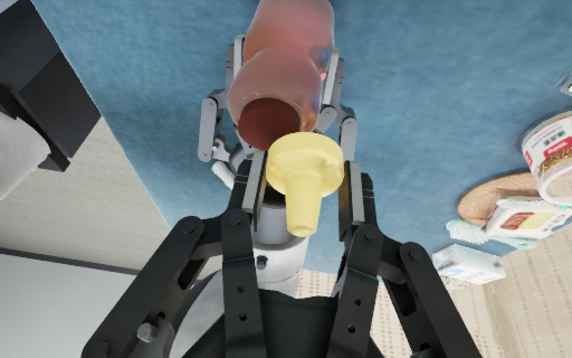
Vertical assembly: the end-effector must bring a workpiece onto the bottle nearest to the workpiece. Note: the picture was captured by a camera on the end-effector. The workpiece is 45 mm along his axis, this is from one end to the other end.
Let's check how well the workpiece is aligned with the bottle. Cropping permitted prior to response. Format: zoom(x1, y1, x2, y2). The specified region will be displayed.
zoom(190, 10, 430, 250)
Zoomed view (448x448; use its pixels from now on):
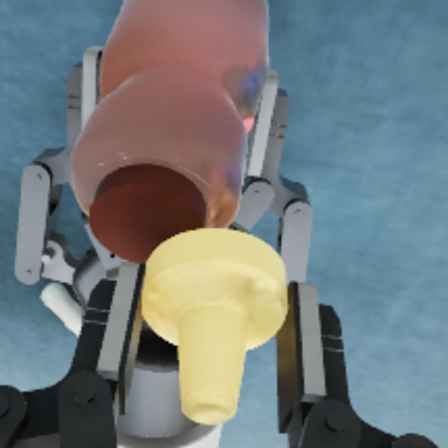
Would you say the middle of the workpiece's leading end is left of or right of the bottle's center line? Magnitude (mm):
Right, 23.4 mm
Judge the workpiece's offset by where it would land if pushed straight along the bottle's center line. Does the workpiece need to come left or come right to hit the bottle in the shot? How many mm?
Left, 23.4 mm
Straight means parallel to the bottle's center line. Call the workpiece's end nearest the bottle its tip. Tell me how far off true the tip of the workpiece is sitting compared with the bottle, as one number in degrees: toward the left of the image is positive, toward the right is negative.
3°
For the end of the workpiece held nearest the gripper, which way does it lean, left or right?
right
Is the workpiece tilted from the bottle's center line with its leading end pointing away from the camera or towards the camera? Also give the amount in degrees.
Away, 1 degree
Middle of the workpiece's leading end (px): [215, 277]
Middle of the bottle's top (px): [146, 229]
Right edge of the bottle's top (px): [203, 240]
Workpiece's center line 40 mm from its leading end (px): [207, 398]
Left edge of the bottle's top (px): [88, 218]
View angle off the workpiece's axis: 50 degrees
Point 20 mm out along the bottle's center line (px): [134, 279]
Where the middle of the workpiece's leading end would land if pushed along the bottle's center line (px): [219, 241]
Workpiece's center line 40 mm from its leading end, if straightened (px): [199, 399]
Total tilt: 3 degrees
